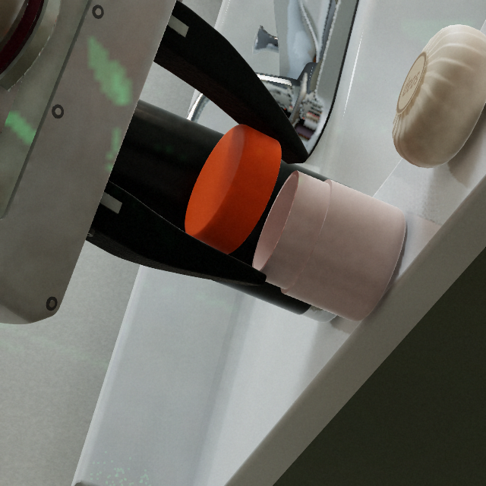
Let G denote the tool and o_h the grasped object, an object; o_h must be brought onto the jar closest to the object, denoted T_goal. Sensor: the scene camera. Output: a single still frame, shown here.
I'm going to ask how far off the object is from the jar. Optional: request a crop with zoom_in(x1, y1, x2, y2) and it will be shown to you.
zoom_in(120, 60, 360, 300)
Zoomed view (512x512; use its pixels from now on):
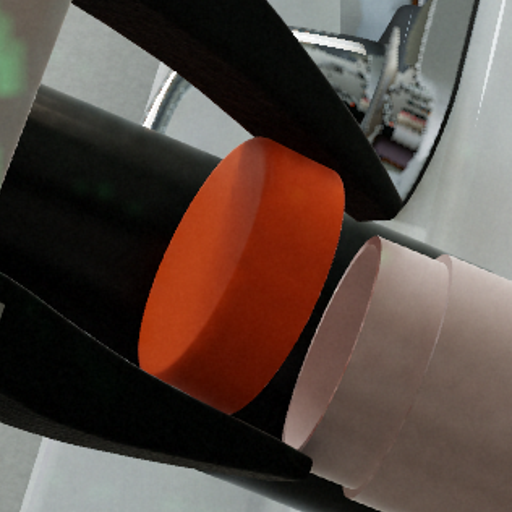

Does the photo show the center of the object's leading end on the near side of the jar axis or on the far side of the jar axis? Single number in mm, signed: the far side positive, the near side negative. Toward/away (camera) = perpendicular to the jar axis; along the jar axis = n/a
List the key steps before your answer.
Leading end at [276, 292], jar at [330, 349]
Gap along the axis ≈ 16.1 mm
Pushed straight on, it lands at [348, 322]
Its miss has a component of 5.9 px to the near side
Scale that way ≈ 0.85 px/mm
Offset = 5.9 / 0.85 = 6.9 mm
Answer: -6.9

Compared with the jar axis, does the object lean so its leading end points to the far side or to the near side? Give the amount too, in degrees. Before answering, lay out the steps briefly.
If it were straight, the object would be seen about 81° from end-on
It's seen about 73° from end-on
Its tail end leans 81 - 73 = 8° to the near side, so its leading end points to the far side
Answer: far side, 8°

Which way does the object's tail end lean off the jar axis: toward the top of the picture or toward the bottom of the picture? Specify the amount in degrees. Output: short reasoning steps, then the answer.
Leading end at [276, 292]
10 mm back along its center line: [233, 272]
If it were straight, that would be at [231, 274]
The difference has a component of 2.5 px toward the top of the picture
At about 4.92 px/mm, that's 2.5 / 4.92 = 0.5 mm
Its tail end leans asin(0.5 / 10) = 3° that way, so its leading end points toward the bottom of the picture
Answer: up, 3°

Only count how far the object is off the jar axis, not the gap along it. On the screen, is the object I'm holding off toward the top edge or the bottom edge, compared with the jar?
top

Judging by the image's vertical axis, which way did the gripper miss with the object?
Up
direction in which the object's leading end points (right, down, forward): [0.86, 0.40, 0.30]
